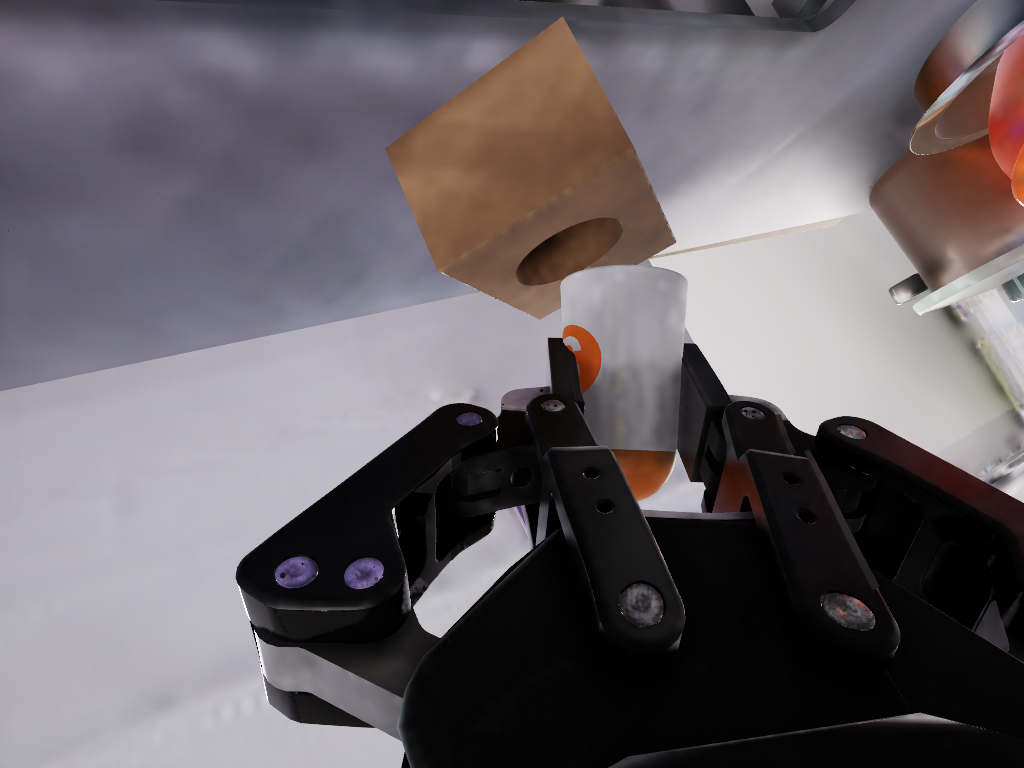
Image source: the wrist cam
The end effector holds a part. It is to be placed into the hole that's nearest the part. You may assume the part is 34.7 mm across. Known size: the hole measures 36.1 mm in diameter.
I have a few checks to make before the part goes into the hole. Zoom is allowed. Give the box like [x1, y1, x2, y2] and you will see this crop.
[400, 160, 890, 650]
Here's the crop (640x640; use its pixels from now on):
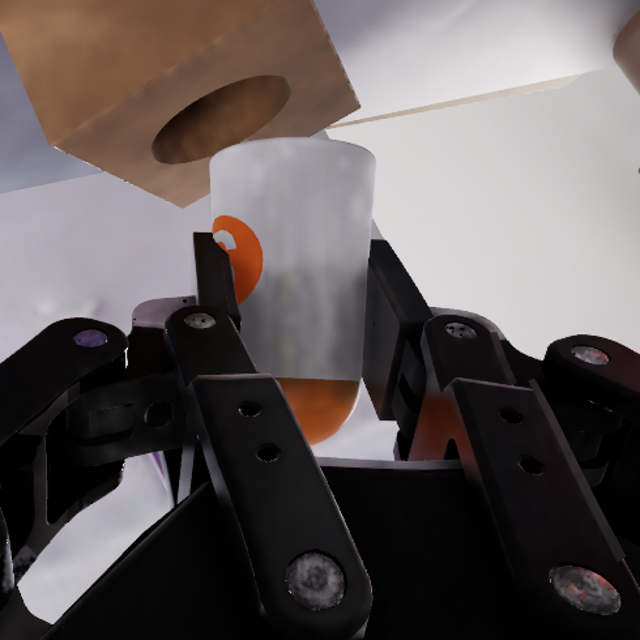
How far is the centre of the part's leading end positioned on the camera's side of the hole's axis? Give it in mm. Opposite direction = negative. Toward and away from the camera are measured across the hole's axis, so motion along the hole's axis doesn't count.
12.5
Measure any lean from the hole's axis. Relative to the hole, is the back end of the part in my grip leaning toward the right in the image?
No
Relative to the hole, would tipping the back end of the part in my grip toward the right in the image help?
Yes
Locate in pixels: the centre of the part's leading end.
(291, 161)
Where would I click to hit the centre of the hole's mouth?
(221, 122)
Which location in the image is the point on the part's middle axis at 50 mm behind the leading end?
(287, 398)
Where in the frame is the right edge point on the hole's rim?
(290, 85)
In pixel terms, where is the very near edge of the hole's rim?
(205, 95)
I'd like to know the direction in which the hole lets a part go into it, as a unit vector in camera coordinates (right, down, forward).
[-0.39, -0.89, 0.23]
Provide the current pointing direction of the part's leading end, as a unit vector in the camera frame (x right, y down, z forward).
[0.04, -0.99, 0.12]
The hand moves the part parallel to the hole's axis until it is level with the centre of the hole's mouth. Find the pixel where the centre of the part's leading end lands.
(251, 82)
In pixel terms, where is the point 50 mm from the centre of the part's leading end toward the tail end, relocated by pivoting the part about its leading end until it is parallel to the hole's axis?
(400, 376)
